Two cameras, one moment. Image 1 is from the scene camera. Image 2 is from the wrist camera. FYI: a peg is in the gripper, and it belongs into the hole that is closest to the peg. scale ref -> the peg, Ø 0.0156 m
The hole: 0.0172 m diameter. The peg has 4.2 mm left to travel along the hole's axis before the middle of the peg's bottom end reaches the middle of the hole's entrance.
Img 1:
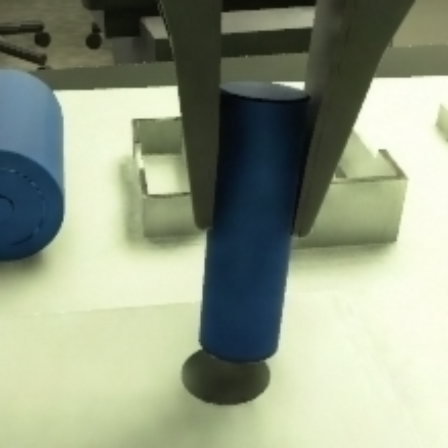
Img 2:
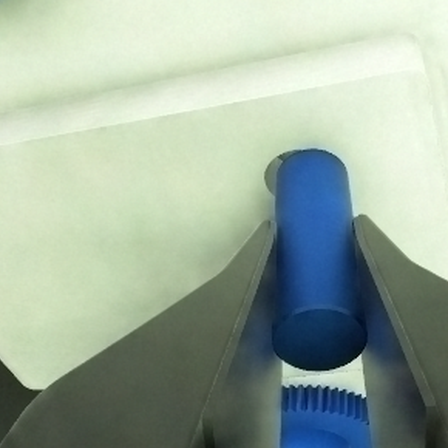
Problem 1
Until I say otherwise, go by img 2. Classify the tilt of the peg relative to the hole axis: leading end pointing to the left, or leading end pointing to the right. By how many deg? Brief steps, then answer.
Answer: Leading end at [312, 178]
30 mm back along its center line: [316, 267]
If it were straight, that would be at [308, 287]
The difference has a component of 6.6 px to the right
At about 5.44 px/mm, that's 6.6 / 5.44 = 1.2 mm
Its tail end leans asin(1.2 / 30) = 2° that way, so its leading end points to the left
Final answer: Left, 2°
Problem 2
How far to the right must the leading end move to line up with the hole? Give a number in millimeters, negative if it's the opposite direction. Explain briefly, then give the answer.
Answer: Leading end at [312, 178], hole at [303, 179]
Gap along the axis ≈ 4.2 mm
Pushed straight in, it lands at [312, 165]
Its miss has a component of 8.9 px to the right
Scale that way ≈ 4.5 px/mm
Offset = 8.9 / 4.5 = 2.0 mm
Final answer: -2.0
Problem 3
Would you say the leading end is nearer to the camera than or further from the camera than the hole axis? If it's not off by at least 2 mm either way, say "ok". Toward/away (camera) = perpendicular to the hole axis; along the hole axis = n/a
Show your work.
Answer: Img 2: leading end at [312, 178], hole at [303, 179]
Img 1: leading end at [238, 344], hole at [225, 373]
Let g be the gap along the axis, d the offset away from img 2's camera, and s the offset to the right in img 2
s ≈ 2.0 mm
In img 2 it looks -0.2 mm out along the axis: 0.68 g + 0.73 d - 0.01 s = -0.2
In img 1 it looks 5.7 mm out along the axis: 0.74 g - 0.67 d - 0.06 s = 5.7
Solving: g = 4.1 mm, d = -4.1 mm
Final answer: Nearer
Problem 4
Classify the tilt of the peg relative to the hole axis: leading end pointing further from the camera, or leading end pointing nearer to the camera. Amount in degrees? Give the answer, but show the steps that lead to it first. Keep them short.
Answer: If it were straight, the peg would be seen about 43° from end-on
It's seen about 33° from end-on
Its tail end leans 43 - 33 = 10° nearer to the camera, so its leading end points further from the camera
Final answer: Further, 10°
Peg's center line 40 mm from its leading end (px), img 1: [258, 144]
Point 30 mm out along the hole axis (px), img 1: [229, 243]
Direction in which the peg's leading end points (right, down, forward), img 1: [-0.08, 0.90, 0.44]
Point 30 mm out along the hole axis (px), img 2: [298, 283]
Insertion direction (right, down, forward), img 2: [0.07, -0.56, 0.83]
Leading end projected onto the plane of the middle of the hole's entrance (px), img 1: [237, 360]
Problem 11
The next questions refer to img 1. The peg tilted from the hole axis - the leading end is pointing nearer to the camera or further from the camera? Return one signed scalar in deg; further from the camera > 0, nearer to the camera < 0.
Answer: -10
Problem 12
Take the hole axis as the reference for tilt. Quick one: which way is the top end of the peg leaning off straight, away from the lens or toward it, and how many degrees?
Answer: Away from the lens, 10°
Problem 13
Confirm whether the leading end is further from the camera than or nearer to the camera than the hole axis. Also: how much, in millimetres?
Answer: Further, 4.0 mm
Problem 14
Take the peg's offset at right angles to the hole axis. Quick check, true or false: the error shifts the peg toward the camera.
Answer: False
